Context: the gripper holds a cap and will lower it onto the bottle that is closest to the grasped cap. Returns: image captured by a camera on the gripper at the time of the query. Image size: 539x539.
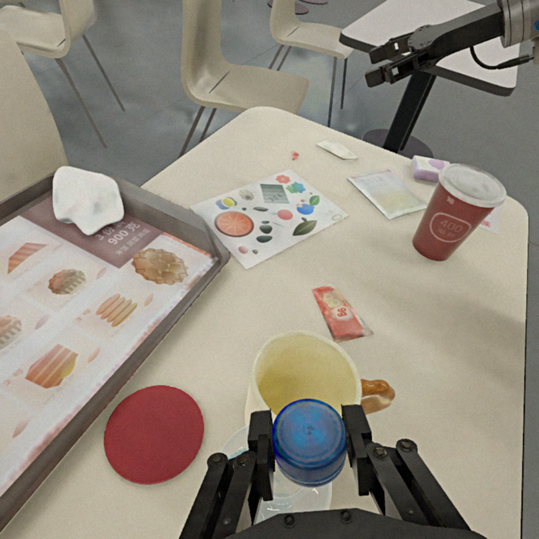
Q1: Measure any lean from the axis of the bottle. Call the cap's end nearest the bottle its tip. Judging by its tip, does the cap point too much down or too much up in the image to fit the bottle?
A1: down
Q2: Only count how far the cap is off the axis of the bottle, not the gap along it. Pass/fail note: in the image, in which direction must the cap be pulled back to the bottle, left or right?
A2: Left
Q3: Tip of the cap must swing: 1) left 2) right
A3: 1
